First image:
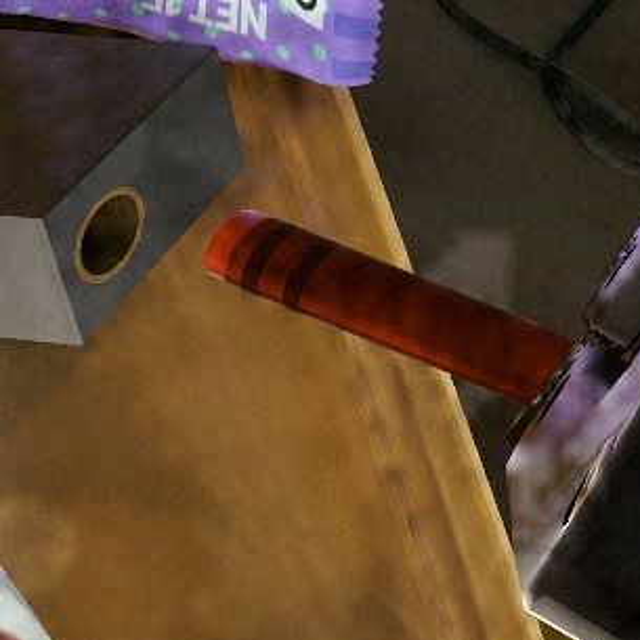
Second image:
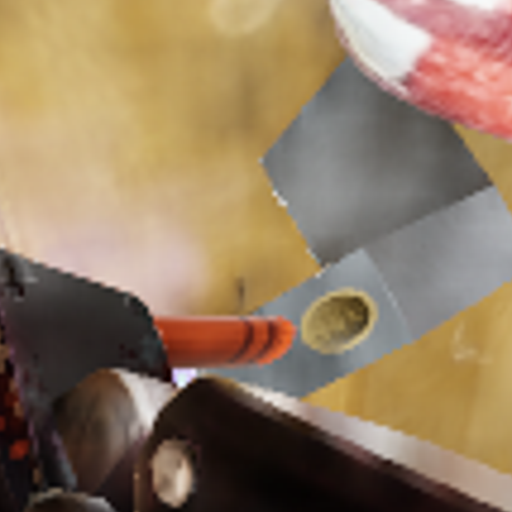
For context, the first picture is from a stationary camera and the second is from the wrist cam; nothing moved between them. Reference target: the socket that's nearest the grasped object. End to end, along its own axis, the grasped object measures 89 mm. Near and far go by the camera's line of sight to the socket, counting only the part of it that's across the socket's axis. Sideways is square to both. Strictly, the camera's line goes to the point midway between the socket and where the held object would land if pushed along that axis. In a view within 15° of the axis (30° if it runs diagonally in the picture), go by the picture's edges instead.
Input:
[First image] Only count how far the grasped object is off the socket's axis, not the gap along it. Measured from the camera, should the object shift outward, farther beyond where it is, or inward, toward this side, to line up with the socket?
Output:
Inward
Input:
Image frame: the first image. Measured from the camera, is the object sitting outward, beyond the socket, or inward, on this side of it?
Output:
Outward
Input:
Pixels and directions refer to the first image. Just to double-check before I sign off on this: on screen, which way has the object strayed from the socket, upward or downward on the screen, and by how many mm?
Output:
Upward, 1 mm
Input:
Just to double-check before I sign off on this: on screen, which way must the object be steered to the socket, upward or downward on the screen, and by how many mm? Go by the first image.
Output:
Downward, 1 mm
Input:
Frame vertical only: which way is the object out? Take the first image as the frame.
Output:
Toward the top
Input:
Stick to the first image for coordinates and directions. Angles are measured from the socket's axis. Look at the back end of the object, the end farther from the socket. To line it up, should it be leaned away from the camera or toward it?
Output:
Toward it
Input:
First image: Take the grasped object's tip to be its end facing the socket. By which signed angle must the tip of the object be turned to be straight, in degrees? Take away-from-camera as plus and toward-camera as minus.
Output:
+4°
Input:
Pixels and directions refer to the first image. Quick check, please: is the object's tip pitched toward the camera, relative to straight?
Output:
Yes
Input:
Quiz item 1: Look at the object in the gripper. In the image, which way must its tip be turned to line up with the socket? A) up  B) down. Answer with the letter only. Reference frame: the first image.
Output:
B
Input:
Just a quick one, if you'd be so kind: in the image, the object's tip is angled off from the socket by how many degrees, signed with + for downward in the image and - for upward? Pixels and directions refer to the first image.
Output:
-16°
